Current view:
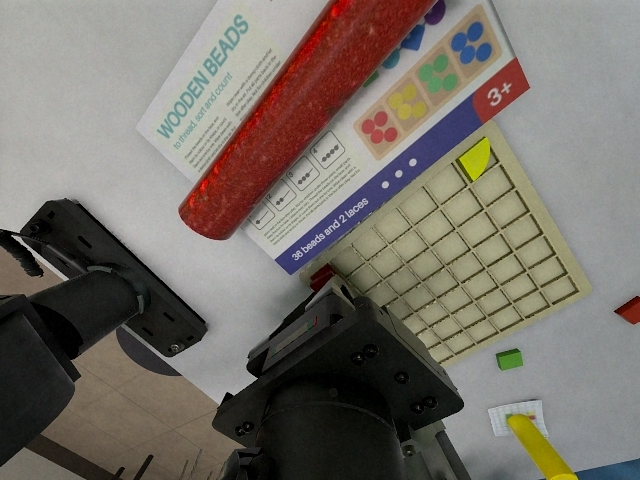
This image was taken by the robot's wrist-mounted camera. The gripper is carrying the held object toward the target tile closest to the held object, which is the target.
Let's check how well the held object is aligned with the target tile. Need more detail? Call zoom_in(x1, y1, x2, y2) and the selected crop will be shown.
zoom_in(280, 220, 380, 320)
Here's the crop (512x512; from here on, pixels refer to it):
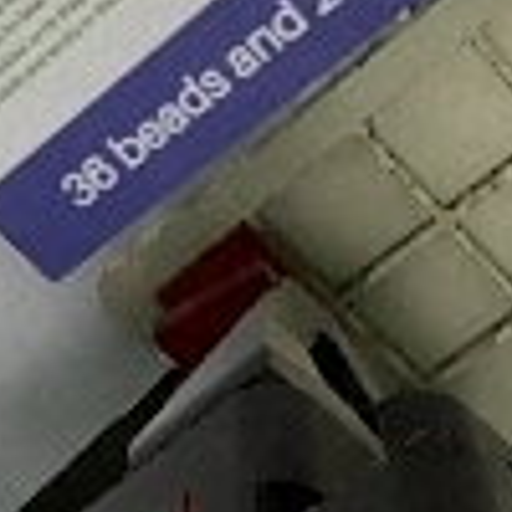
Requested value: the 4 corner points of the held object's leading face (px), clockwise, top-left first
(152, 320), (262, 254), (337, 350), (229, 410)
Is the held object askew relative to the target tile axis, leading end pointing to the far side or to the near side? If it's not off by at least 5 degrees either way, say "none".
none
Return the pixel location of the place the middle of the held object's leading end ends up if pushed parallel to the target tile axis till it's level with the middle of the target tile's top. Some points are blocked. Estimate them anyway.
(245, 287)
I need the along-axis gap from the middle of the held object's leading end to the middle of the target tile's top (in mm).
17.5 mm
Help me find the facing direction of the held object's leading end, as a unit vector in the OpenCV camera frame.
[0.04, -0.36, 0.93]
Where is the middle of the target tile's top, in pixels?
(240, 304)
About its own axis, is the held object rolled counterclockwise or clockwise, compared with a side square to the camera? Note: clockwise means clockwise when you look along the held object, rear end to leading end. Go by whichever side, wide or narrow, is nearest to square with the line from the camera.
Counterclockwise
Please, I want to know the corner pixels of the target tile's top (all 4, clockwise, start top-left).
(154, 302), (242, 227), (326, 307), (238, 377)
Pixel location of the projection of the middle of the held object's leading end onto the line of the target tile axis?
(239, 353)
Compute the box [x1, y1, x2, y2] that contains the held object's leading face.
[152, 254, 337, 410]
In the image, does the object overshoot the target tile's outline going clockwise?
Yes.
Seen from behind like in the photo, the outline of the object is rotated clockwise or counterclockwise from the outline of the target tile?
clockwise
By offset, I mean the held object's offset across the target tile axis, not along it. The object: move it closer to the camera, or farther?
Farther
